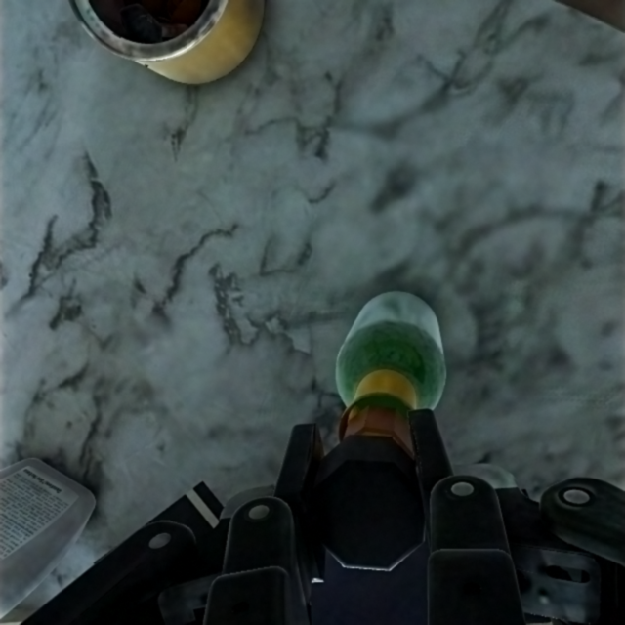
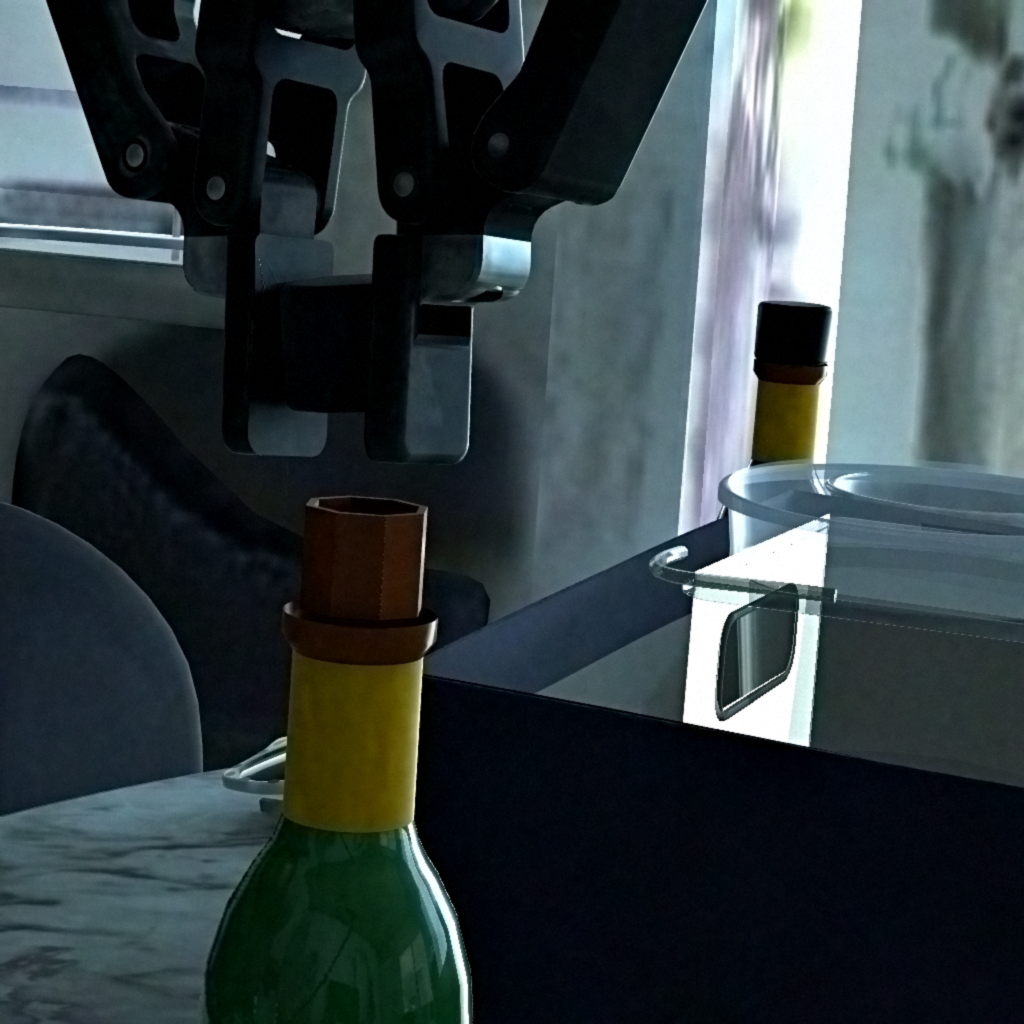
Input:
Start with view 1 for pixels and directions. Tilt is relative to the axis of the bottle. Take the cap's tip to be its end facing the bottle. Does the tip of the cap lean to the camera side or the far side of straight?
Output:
It leans to the far side, by 6°.
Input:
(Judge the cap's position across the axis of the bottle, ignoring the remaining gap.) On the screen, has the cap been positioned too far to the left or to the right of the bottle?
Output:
It has been positioned too far to the left.
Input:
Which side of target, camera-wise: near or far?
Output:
Near.
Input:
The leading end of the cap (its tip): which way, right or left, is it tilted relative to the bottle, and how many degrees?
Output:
Left, 4°
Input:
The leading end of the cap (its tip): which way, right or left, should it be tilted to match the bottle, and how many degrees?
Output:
Right, 4°
